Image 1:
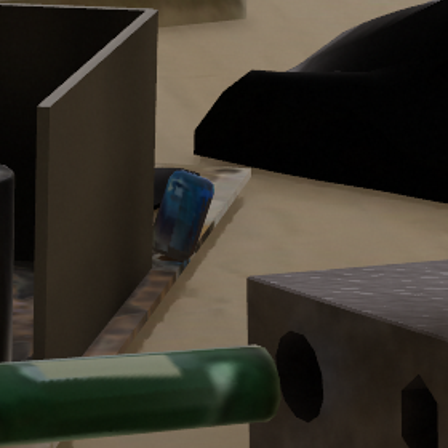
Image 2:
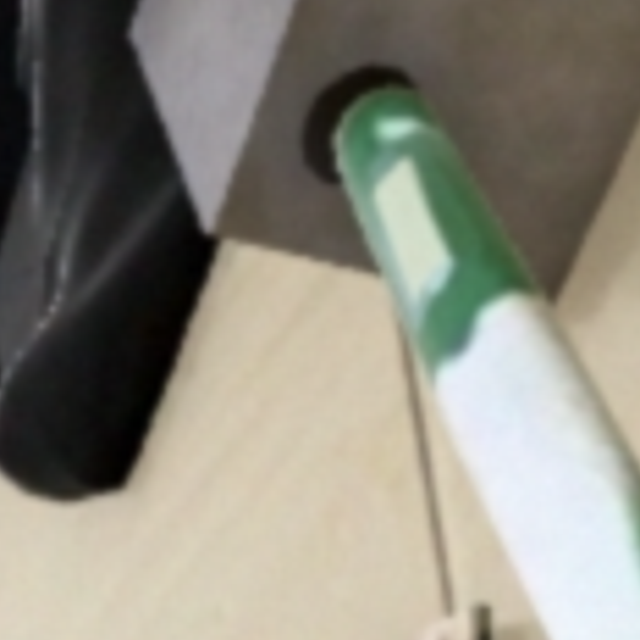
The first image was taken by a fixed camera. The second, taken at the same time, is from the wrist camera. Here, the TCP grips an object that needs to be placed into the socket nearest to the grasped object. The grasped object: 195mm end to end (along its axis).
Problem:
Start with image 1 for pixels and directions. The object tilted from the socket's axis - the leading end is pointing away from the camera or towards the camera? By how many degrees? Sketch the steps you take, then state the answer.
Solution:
If it were straight, the object would be seen about 66° from end-on
It's seen about 64° from end-on
Its rear end leans 66 - 64 = 2° towards the camera, so its leading end points away from the camera
So: 2° away
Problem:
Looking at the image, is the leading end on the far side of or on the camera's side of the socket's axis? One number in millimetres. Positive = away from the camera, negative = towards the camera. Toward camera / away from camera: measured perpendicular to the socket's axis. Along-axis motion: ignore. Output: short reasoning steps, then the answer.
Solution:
Image 1: leading end at [262, 382], socket at [299, 376]
Image 2: leading end at [384, 137], socket at [361, 126]
Let g be the gap along the axis, d the offset away from image 1's camera, and s the offset downward in image 1
s ≈ 0.3 mm
In image 1 it looks 4.5 mm out along the axis: 0.91 g + 0.41 d = 4.5
In image 2 it looks 1.5 mm across the axis (right is positive): -0.53 d + 0.85 s = 1.5
Solving: g = 6.0 mm, d = -2.3 mm
So: -2.3
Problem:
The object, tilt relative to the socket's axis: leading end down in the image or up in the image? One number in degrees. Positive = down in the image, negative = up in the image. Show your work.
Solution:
Leading end at [262, 382]
30 mm back along its center line: [32, 402]
If it were straight, that would be at [29, 405]
The difference has a component of 2.7 px up in the image
At about 8.55 px/mm, that's 2.7 / 8.55 = 0.3 mm
Its rear end leans asin(0.3 / 30) = 1° that way, so its leading end points down in the image
So: +1
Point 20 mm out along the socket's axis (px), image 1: [147, 391]
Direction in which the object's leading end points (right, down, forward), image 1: [0.88, -0.04, 0.47]
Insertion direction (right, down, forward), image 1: [0.90, -0.05, 0.44]
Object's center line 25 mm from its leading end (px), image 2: [454, 273]
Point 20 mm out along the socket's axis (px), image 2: [415, 236]
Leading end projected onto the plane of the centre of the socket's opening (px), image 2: [368, 106]
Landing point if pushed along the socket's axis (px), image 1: [307, 378]
